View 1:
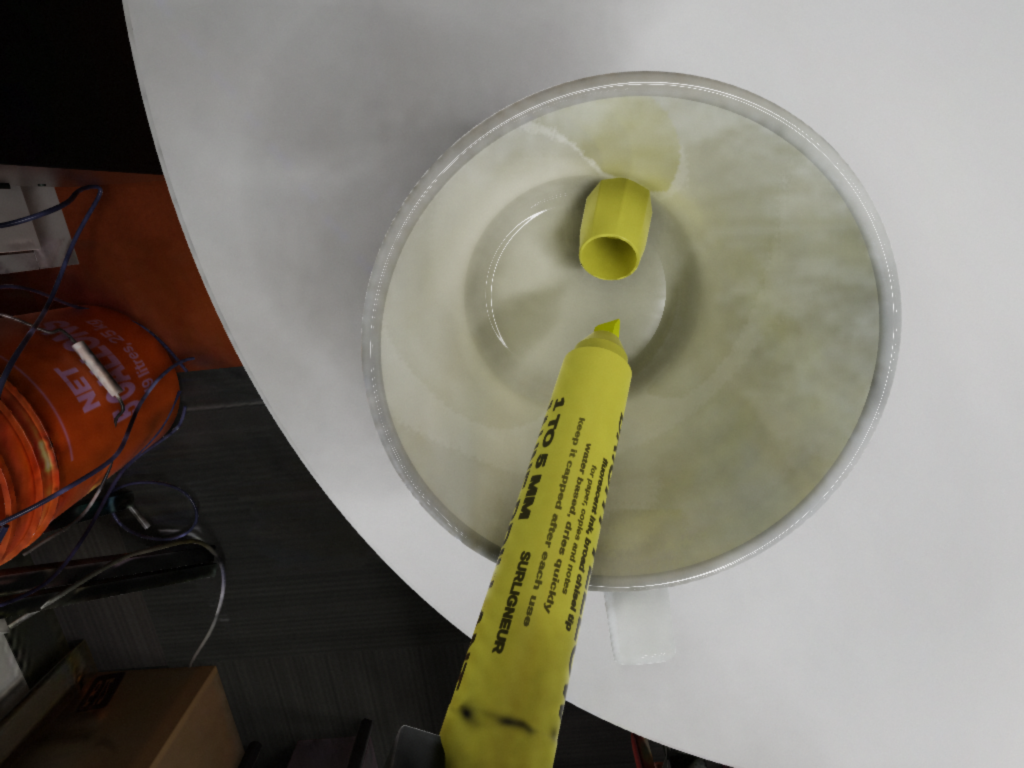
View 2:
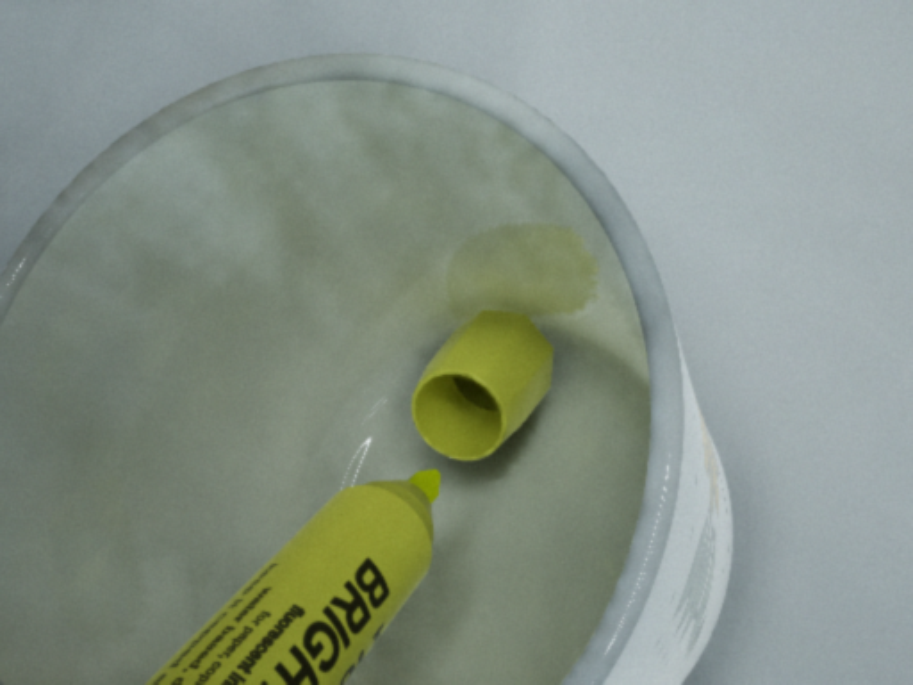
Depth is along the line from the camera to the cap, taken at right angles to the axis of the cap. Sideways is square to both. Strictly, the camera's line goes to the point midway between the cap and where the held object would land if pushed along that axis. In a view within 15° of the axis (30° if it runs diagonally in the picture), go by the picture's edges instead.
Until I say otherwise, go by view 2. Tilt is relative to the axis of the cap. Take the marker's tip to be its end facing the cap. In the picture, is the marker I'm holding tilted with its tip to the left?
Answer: No
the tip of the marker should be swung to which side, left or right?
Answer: left
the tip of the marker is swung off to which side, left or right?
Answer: right
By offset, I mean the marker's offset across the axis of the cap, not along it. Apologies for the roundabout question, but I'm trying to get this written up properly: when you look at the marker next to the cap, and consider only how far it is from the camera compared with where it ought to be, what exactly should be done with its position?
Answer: Move it farther from the camera
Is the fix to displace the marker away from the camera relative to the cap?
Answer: Yes
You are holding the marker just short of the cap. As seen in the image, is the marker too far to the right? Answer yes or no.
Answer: Yes
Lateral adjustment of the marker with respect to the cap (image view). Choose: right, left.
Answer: Left
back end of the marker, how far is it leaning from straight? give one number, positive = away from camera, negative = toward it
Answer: +2°
